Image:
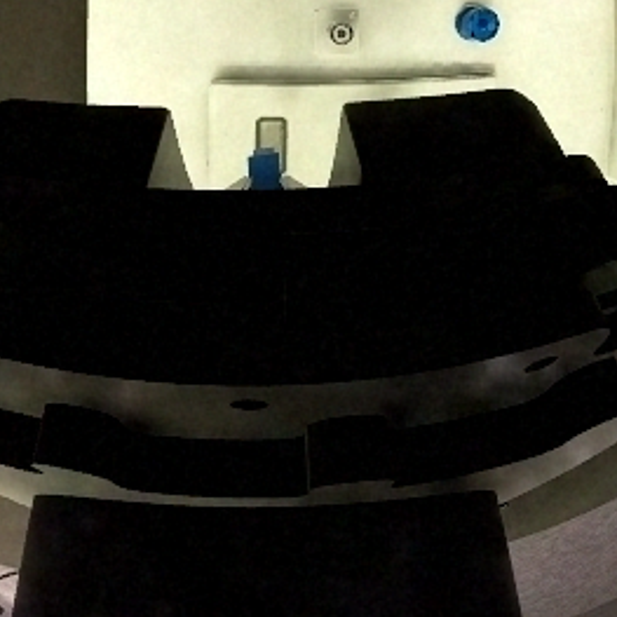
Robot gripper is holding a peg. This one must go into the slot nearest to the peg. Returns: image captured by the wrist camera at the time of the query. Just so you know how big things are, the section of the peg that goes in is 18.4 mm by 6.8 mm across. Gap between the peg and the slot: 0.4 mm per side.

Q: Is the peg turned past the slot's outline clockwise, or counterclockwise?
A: counterclockwise

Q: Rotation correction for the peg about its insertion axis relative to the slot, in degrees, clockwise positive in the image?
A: +8

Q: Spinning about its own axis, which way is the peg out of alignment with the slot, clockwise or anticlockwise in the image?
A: It's out anticlockwise.

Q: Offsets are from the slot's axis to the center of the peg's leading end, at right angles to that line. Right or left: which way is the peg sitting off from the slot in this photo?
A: left

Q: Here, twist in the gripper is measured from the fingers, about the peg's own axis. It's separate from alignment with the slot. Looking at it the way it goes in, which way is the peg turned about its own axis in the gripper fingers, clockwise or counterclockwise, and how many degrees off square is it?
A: 6° counterclockwise

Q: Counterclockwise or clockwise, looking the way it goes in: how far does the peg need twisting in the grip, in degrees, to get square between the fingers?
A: clockwise, 6 degrees

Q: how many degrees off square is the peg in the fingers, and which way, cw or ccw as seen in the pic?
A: 6° ccw
